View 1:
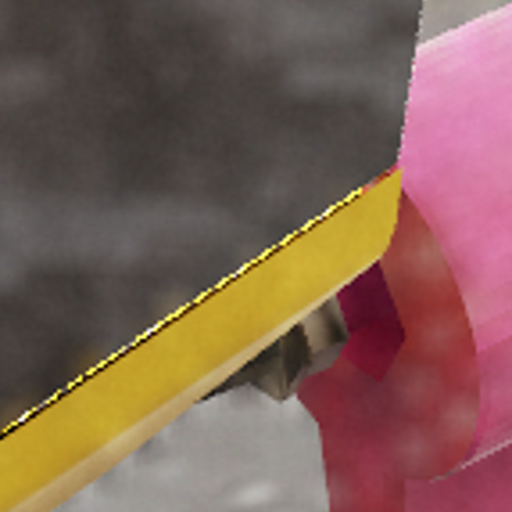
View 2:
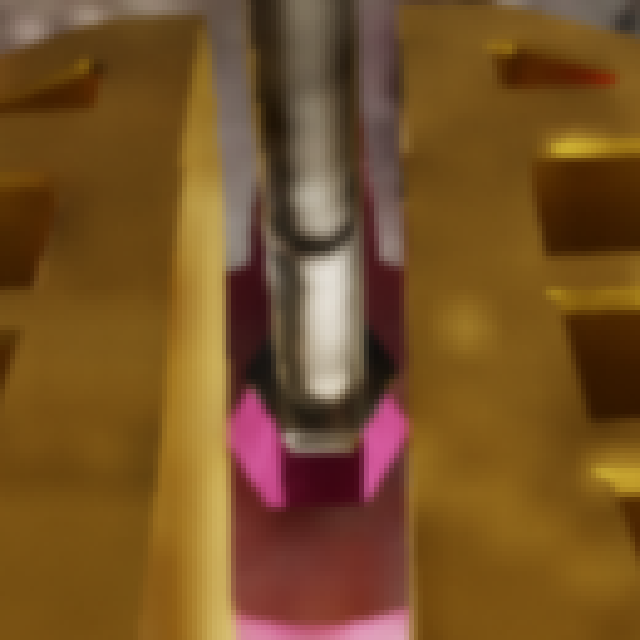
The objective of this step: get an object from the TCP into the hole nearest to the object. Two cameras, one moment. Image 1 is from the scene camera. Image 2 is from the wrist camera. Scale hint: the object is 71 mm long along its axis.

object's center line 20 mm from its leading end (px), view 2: (312, 232)
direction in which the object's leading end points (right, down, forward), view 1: [0.67, -0.32, 0.66]
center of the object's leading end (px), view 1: (315, 315)
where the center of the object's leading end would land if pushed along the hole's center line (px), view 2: (324, 426)
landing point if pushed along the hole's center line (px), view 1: (345, 300)
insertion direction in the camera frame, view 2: [0.08, 0.63, 0.78]
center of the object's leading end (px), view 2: (323, 404)
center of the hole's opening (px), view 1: (350, 300)
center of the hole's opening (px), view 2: (316, 430)
